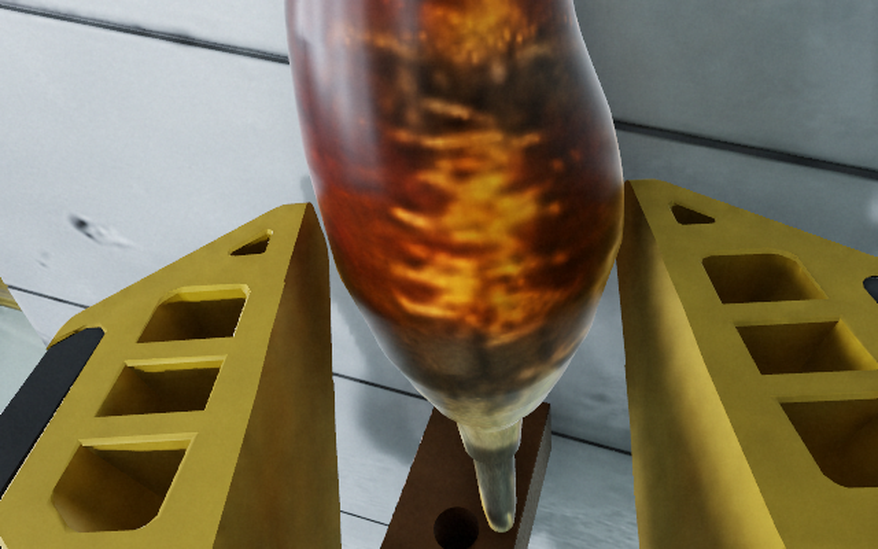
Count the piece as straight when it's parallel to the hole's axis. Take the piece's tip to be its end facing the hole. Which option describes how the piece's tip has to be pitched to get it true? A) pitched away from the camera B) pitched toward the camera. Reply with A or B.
A

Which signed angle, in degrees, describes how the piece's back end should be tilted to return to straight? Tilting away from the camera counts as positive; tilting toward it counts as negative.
-6°

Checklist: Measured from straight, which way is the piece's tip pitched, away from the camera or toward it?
The tip is pitched 6° toward the camera.

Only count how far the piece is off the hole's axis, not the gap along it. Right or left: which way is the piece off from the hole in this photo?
It's off to the right.

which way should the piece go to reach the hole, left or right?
left
